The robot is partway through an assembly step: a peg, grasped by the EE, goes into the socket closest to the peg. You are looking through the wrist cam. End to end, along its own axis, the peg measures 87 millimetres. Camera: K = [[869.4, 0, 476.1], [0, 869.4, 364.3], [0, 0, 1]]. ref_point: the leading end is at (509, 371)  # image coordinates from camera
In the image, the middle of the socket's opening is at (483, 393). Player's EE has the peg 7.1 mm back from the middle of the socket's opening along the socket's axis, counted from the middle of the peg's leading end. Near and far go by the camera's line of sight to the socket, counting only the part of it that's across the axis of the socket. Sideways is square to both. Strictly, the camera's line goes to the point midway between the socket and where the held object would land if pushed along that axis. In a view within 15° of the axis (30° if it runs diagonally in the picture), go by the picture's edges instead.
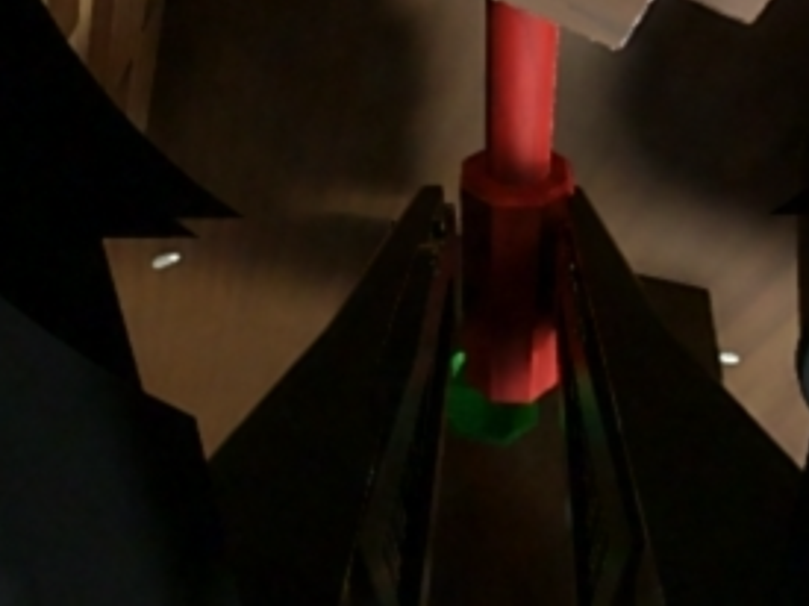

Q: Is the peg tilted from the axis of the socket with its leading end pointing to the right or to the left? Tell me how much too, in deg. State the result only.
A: Right, 17°
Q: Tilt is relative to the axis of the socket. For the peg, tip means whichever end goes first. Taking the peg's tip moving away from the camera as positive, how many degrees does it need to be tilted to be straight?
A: 2°
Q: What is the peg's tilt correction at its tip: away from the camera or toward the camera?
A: The tip needs 2° away from the camera.
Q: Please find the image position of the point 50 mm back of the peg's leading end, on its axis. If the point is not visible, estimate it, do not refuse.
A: (520, 61)
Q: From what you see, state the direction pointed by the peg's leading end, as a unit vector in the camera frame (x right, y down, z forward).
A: [0.00, 0.71, 0.71]
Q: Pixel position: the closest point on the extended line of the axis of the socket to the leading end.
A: (495, 367)
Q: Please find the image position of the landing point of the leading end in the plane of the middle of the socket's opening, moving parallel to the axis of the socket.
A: (497, 397)
